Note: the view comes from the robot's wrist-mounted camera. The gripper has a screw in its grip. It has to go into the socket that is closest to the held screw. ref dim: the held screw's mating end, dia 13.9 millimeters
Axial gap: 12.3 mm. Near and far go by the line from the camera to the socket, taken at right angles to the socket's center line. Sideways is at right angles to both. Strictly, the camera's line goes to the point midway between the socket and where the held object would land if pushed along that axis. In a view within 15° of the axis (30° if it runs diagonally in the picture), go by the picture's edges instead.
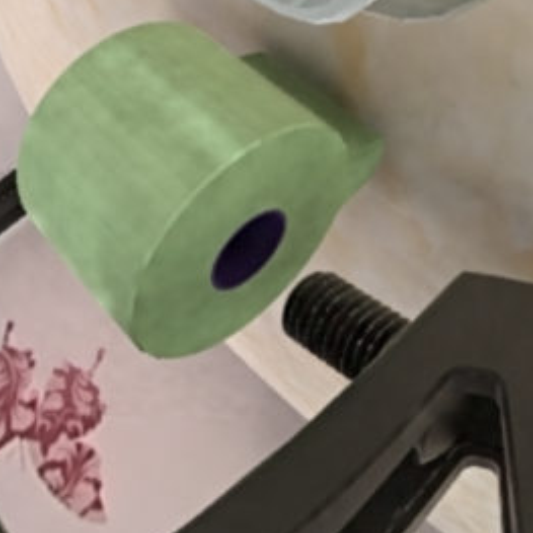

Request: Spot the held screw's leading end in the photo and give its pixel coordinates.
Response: [305, 302]
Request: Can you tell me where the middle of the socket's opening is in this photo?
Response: [249, 251]
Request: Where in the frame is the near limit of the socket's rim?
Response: [234, 236]
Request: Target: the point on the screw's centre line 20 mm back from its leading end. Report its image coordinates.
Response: [393, 361]
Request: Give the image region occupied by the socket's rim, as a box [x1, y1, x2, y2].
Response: [214, 213, 283, 287]
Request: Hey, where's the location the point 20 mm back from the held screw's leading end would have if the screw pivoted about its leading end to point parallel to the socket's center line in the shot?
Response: [392, 375]
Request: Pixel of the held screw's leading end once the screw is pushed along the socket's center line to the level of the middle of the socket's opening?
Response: [257, 260]
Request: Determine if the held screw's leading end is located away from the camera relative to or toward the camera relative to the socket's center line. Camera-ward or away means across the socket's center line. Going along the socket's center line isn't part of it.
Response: Away
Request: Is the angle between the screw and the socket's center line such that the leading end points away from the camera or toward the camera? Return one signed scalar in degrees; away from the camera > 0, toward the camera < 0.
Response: 13
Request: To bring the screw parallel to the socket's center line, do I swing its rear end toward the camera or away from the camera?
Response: Away
